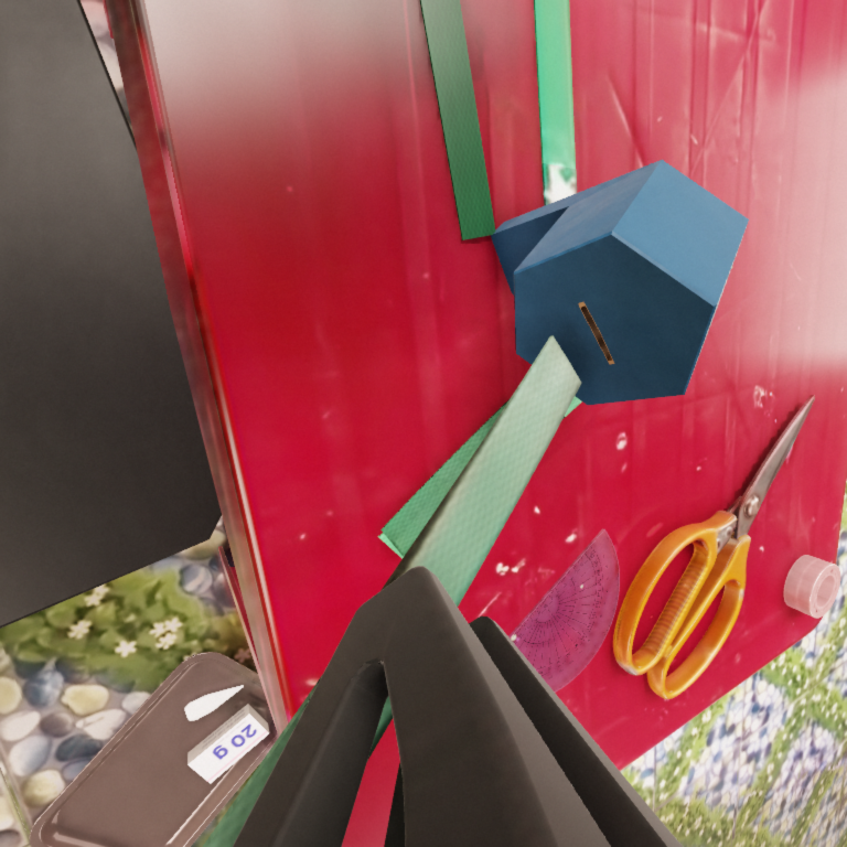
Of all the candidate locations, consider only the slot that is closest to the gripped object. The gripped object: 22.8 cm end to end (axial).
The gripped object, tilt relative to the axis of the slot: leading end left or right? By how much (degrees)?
right, 1 degree
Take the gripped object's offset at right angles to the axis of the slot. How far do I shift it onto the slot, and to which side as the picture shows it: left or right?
3.2 mm to the right
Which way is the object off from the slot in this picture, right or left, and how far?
Left, 3.2 mm
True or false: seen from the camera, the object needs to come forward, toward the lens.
True
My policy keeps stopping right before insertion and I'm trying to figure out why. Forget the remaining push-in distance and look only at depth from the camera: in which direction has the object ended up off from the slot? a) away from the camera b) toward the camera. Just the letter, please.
a
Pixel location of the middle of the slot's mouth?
(597, 334)
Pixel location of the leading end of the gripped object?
(567, 358)
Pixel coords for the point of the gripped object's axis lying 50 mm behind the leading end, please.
(469, 512)
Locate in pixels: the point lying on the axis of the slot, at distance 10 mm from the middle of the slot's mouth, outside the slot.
(583, 357)
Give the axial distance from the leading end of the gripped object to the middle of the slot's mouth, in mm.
10.6 mm
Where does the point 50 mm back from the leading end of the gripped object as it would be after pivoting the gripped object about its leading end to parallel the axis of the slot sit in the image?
(472, 514)
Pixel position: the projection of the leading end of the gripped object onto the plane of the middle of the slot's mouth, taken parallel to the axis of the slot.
(582, 334)
